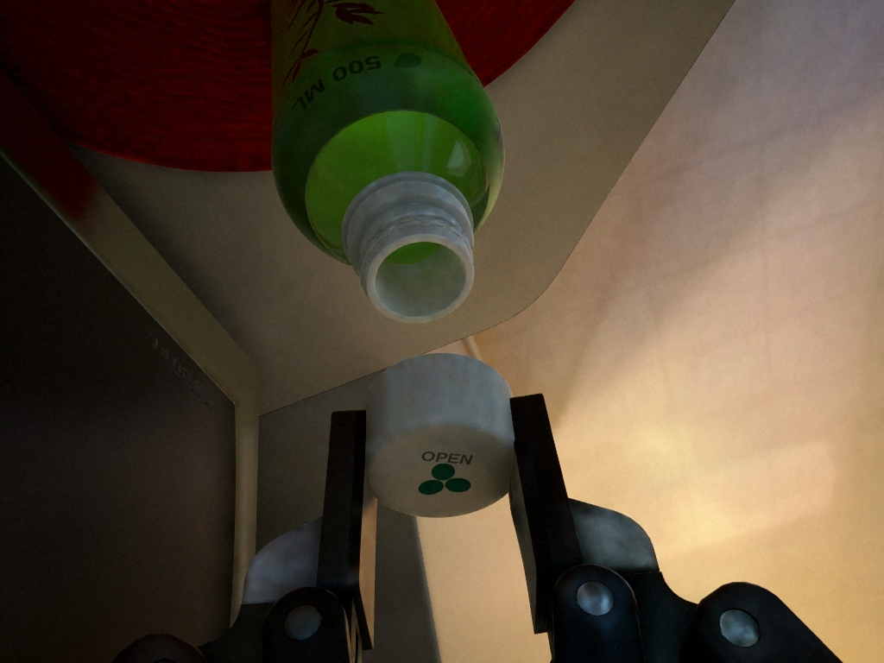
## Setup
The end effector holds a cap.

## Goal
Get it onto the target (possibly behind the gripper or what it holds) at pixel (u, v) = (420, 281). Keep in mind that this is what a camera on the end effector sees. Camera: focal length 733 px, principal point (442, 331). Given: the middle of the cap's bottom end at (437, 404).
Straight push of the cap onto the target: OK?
No. Tilt the cap's back end 7° right, pivoting on its leading end. Shift the cap 2.6 mm right and 7.4 mm to the near side. Then push it straight on.

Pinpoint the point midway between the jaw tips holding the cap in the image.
(440, 435)

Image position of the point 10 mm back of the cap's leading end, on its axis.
(440, 443)

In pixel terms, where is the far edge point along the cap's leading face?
(449, 450)

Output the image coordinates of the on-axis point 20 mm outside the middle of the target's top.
(434, 338)

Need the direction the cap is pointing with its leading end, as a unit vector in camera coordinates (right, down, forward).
[-0.06, -0.67, 0.74]

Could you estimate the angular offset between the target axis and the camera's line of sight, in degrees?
37°

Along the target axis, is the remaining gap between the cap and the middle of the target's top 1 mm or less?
No

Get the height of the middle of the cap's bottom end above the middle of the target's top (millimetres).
31.2 mm

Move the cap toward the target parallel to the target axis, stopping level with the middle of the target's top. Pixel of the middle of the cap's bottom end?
(415, 308)

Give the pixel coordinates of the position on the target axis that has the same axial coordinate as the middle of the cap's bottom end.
(444, 375)
